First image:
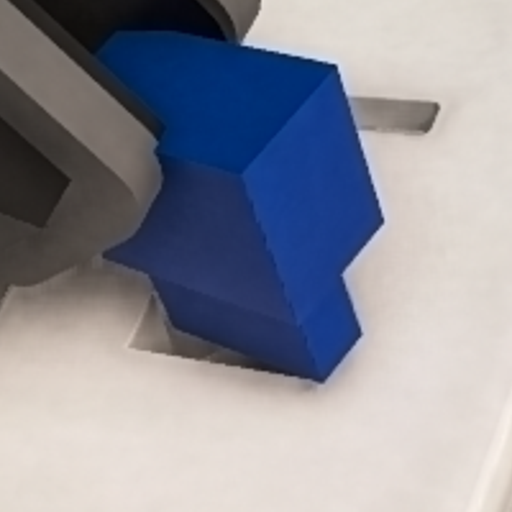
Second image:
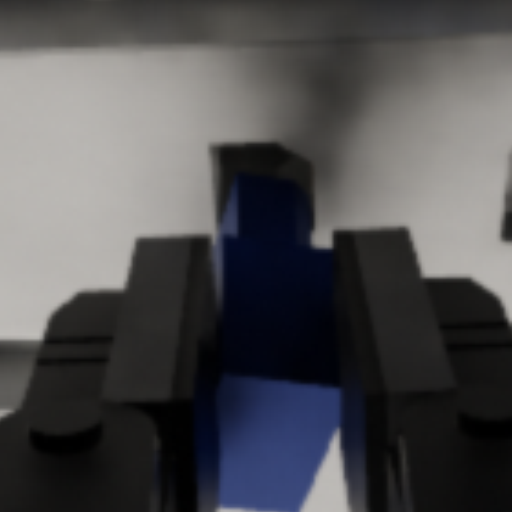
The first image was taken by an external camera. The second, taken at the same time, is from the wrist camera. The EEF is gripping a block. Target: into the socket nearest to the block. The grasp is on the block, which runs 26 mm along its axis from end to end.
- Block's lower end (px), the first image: (271, 322)
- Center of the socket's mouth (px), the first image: (239, 319)
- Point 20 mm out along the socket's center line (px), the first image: (188, 156)
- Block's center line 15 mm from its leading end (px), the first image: (221, 198)
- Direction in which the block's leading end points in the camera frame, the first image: [0.38, 0.63, 0.67]
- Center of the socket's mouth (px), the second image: (263, 200)
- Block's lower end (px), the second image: (257, 230)
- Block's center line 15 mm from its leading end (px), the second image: (260, 349)
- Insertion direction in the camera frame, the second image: [-0.01, -0.73, 0.68]
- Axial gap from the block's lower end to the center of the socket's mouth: 1.2 mm
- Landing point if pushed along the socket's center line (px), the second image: (257, 220)
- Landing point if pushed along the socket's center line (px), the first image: (274, 332)
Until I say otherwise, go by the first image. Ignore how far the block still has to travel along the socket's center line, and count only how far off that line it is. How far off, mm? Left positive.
-2.6 mm
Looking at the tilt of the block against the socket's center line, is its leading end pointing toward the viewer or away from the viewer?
Toward
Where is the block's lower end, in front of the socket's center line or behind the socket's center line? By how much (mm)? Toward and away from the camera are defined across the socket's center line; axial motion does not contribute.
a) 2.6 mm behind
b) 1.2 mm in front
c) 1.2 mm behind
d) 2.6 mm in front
d
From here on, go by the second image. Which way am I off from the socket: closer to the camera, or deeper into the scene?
Deeper into the scene.
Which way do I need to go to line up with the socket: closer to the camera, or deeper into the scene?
Closer to the camera.
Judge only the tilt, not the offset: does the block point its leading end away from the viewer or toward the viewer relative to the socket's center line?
Away
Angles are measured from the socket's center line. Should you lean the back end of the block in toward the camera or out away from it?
away
